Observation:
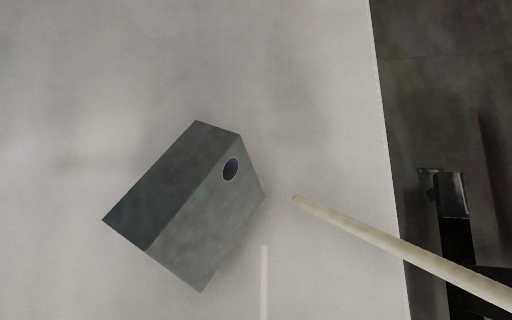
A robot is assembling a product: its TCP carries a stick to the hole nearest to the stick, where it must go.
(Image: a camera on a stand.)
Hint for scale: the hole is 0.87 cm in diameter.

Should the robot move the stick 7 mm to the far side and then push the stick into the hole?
No. That move goes the wrong way. Swing the stick's tail end 2° toward the top of the picture and 7° to the far side, pivoting on its leading end. Move the stick 7 mm to the near side. Then slide it straight in.

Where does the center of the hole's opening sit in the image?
(230, 169)

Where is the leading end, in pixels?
(294, 198)

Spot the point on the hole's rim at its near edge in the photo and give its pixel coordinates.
(224, 166)

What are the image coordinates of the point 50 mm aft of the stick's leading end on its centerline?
(465, 279)

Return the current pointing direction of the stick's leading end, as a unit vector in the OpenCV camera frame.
[-0.73, -0.30, 0.61]

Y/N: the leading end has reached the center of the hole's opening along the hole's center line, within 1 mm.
no

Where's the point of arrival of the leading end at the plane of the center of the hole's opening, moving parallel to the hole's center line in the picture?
(240, 175)
